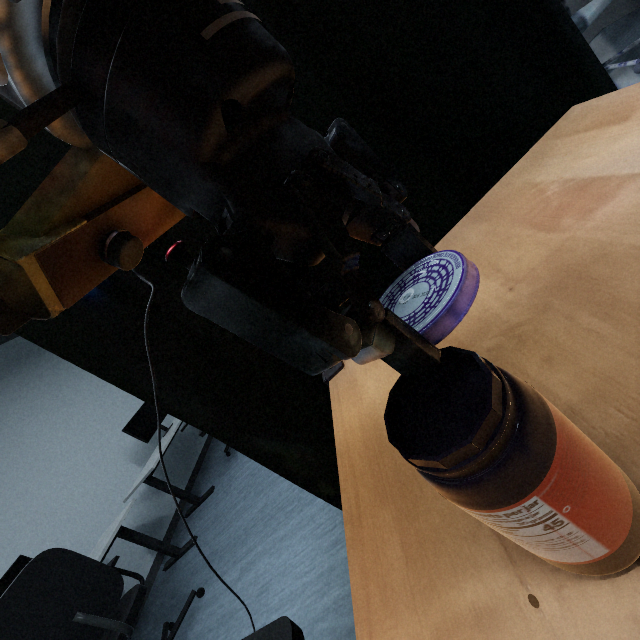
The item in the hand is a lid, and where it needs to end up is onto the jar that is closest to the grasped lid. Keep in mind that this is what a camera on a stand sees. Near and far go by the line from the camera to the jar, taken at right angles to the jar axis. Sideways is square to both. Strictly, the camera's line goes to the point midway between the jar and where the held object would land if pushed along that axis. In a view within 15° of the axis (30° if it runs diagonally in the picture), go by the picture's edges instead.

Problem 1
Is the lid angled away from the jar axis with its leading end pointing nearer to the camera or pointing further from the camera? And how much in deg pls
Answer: 1° nearer
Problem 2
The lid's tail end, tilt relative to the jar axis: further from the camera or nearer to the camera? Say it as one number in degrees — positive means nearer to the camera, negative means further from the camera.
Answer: -1
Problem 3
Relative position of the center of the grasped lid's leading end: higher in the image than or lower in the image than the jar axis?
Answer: higher
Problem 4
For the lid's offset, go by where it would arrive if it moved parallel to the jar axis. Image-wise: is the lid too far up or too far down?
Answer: Too far up
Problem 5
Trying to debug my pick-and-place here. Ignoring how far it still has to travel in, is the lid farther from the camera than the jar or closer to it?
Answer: Farther
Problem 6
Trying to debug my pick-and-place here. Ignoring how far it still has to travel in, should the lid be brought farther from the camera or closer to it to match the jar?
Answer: Closer
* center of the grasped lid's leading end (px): (420, 308)
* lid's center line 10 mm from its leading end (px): (408, 297)
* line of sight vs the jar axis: 47°
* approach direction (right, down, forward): [0.76, 0.58, 0.28]
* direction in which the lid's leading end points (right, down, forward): [0.77, 0.57, 0.27]
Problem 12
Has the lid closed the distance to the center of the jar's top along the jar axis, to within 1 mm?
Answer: no
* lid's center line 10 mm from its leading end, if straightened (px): (408, 297)
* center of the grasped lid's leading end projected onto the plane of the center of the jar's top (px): (442, 327)
